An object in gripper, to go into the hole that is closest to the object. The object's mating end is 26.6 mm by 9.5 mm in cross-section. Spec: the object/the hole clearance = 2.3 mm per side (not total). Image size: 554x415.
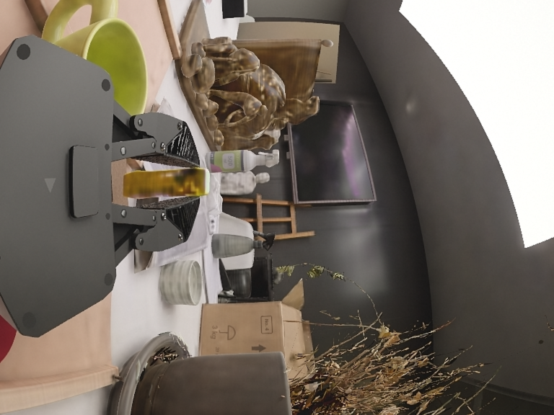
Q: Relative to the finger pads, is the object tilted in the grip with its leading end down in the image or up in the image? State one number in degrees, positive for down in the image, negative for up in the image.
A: 1
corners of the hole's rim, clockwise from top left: (103, 172), (111, 172), (113, 202), (105, 203)
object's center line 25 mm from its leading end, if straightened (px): (146, 183)
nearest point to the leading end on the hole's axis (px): (124, 186)
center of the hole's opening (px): (108, 187)
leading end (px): (125, 185)
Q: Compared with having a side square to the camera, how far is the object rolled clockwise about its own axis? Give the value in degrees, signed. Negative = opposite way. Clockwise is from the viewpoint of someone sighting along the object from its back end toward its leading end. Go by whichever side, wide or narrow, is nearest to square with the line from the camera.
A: 6
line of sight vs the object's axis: 46 degrees
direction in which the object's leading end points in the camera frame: [-0.99, 0.00, 0.14]
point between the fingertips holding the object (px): (195, 181)
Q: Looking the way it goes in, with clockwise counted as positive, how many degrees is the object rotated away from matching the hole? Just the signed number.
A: +6
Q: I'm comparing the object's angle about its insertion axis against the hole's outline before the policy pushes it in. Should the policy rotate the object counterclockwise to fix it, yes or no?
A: Yes.
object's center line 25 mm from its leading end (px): (143, 184)
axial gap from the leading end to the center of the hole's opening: 21.3 mm
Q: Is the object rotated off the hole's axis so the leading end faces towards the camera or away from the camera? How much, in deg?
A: 11 degrees away
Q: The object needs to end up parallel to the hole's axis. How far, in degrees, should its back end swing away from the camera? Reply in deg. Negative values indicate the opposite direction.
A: 11
